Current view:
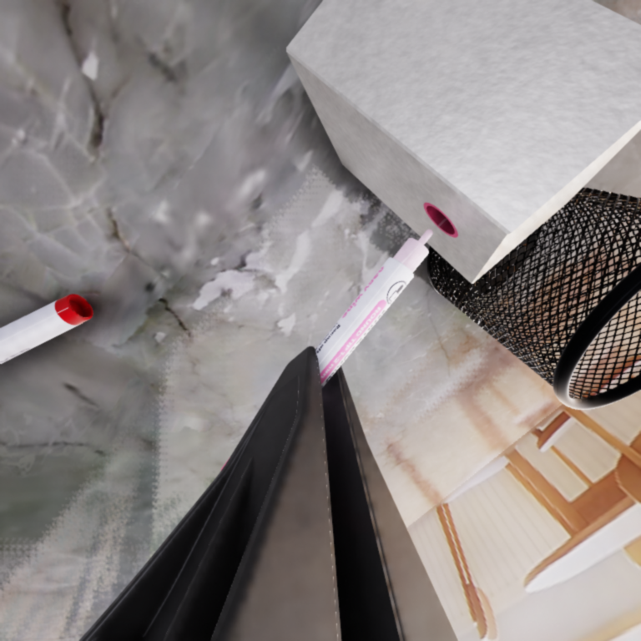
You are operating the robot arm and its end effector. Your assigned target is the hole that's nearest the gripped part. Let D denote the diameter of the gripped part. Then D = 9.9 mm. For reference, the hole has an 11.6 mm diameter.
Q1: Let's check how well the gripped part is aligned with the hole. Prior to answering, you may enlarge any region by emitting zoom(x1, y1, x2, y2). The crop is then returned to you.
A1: zoom(310, 170, 480, 340)
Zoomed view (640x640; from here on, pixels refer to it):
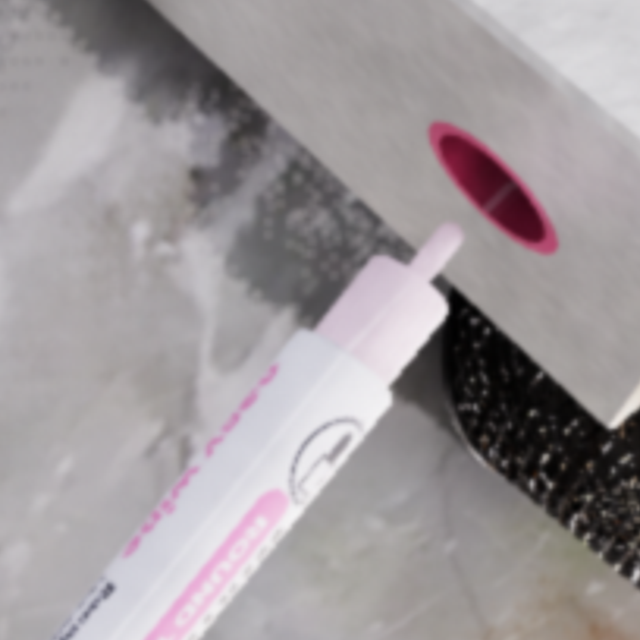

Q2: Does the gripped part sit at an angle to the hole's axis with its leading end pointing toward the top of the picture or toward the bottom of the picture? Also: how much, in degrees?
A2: 8 deg up

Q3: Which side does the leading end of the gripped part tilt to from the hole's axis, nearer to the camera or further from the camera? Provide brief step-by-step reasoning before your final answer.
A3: If it were straight, the gripped part would be seen about 77° from end-on
It's seen about 71° from end-on
Its rear end leans 77 - 71 = 6° nearer to the camera, so its leading end points further from the camera
=> Further

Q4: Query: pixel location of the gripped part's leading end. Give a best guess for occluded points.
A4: (457, 225)

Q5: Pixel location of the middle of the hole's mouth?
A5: (491, 189)

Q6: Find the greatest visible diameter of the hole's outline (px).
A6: 145

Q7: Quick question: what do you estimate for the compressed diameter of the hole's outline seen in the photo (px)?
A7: 43

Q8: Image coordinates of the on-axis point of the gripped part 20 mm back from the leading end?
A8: (302, 417)

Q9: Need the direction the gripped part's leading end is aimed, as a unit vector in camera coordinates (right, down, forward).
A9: [0.62, -0.78, -0.10]

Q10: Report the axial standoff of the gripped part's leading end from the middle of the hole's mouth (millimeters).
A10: 3.2

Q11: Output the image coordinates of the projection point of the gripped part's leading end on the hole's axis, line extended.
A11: (460, 218)

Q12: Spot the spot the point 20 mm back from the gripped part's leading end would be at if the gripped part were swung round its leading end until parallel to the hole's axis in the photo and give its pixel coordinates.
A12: (276, 397)

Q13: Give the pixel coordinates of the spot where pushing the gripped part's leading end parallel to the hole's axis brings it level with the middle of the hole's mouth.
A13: (488, 197)
